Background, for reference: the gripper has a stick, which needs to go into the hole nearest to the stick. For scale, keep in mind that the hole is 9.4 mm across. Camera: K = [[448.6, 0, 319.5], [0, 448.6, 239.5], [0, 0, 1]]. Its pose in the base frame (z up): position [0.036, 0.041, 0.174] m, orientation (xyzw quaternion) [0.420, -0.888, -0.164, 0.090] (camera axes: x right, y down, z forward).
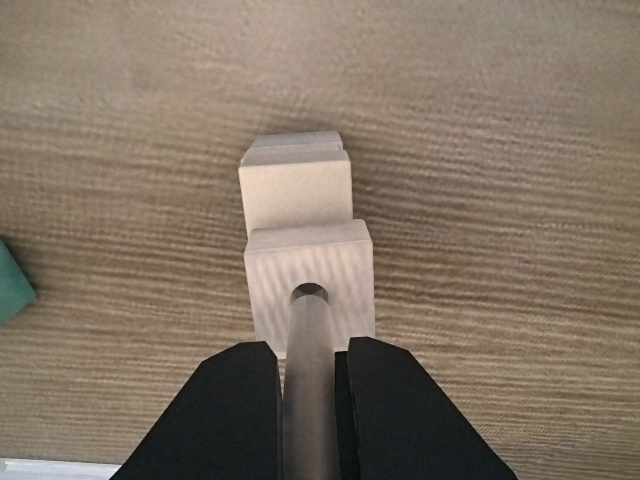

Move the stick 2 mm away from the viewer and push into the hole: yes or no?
Yes. It's already straight, so go ahead.

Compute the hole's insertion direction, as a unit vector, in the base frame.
[0.00, 0.00, -1.00]

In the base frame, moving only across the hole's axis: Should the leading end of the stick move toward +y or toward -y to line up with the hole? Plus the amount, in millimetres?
+y, 2 mm

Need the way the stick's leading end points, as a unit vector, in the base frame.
[0.00, 0.00, -1.00]
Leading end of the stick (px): [310, 312]
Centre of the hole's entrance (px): [309, 301]
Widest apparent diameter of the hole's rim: 40 px
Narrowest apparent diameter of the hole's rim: 34 px
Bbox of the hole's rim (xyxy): [289, 283, 329, 318]
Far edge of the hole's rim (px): [309, 318]
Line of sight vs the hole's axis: 29°
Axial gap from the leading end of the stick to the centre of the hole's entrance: 9 mm
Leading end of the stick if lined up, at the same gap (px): [309, 321]
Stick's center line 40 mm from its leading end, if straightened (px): [310, 459]
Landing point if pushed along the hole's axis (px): [309, 292]
